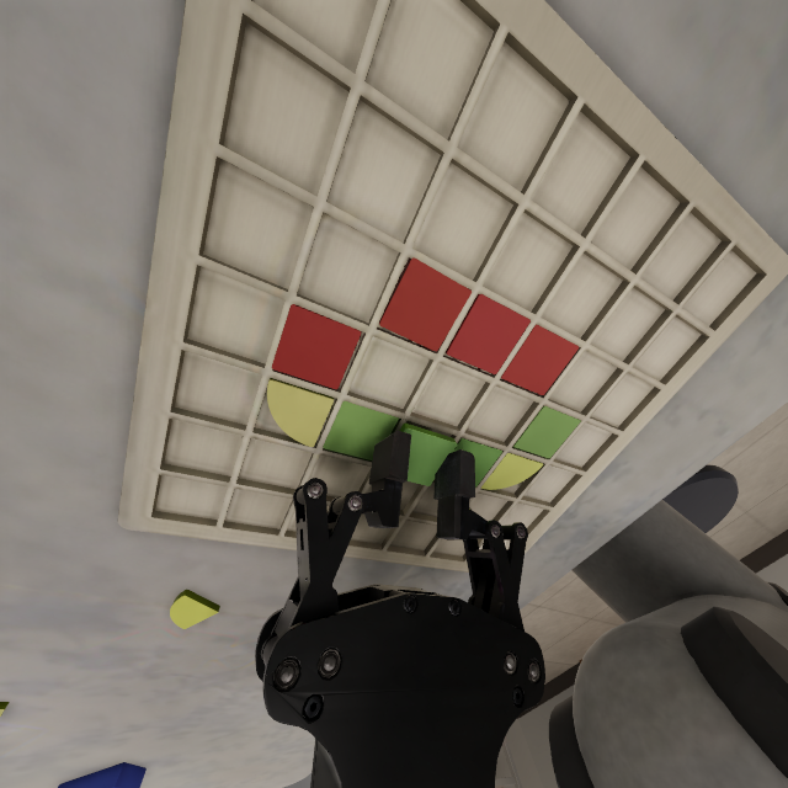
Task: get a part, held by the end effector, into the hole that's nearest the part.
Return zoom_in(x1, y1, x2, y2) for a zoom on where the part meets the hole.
zoom_in(340, 350, 480, 490)
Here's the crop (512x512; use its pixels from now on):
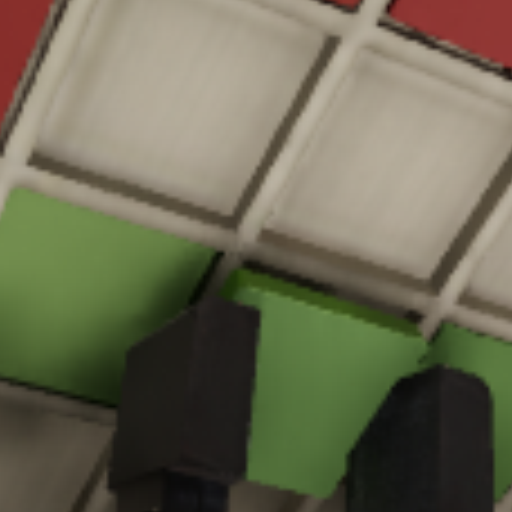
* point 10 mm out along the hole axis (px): [309, 420]
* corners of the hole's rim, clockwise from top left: [244, 257], [426, 314], [328, 463], [153, 420]
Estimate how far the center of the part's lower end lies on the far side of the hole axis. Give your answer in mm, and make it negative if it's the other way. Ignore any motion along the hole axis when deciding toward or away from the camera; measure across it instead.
-5.5
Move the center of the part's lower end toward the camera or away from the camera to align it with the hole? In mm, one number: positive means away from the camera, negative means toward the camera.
5.5
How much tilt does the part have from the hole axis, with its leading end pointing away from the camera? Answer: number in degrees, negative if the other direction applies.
1
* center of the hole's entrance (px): [289, 367]
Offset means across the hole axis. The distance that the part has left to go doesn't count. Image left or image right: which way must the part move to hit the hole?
Image right
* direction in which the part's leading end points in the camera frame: [-0.17, -0.47, 0.87]
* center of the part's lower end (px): [280, 379]
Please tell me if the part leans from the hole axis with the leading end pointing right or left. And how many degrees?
left, 1°
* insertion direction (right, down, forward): [-0.17, -0.48, 0.86]
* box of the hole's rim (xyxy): [153, 257, 426, 463]
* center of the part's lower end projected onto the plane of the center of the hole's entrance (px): [266, 341]
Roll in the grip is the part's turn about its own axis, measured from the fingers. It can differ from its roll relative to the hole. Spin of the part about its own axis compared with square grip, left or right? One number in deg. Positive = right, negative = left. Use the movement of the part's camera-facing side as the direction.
0
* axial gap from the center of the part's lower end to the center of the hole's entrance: 7.4 mm
